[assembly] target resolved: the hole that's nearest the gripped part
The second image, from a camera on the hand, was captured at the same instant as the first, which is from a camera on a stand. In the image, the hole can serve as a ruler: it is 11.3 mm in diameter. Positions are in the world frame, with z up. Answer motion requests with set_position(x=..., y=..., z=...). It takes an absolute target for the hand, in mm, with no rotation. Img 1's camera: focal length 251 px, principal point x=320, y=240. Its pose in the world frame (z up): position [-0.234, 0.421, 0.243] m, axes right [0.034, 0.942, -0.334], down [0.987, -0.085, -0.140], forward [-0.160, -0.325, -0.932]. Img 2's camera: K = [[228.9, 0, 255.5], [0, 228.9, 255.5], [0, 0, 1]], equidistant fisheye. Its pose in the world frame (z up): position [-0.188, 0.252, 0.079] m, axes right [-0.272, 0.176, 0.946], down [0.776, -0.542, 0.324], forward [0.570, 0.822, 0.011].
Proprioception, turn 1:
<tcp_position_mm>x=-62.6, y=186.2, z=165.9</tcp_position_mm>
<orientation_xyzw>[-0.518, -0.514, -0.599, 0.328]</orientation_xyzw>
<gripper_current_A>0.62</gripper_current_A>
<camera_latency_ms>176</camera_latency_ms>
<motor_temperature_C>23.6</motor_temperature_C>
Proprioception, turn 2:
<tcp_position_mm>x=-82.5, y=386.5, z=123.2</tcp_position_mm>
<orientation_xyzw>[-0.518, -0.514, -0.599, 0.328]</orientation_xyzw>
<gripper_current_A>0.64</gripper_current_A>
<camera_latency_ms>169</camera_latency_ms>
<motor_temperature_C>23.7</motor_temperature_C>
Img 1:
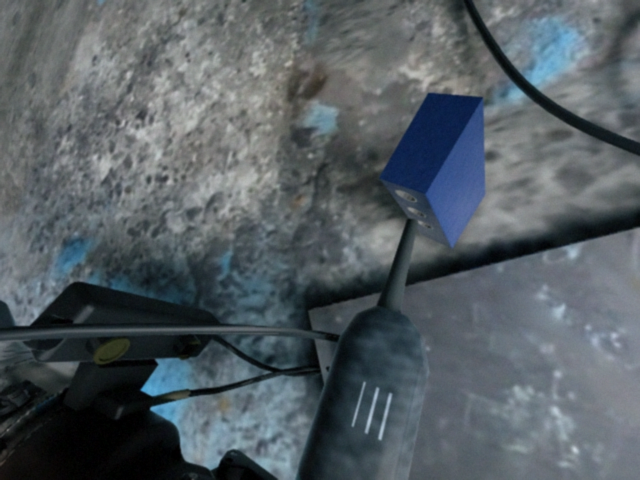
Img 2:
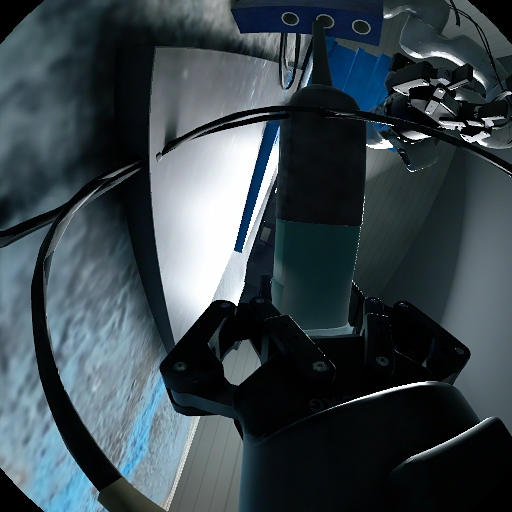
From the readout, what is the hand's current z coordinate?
123.2 mm

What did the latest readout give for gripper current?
0.64 A

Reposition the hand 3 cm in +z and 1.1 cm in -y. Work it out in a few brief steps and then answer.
Now at x=-82.5, y=386.5, z=123.2
Move by x=0.0, y=-11.0, z=30.0
x: -82.5 + 0.0 = -82.5
y: 386.5 - 11.0 = 375.5
z: 123.2 + 30.0 = 153.2
So: set_position(x=-82.5, y=375.5, z=153.2)

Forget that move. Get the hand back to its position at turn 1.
set_position(x=-62.6, y=186.2, z=165.9)
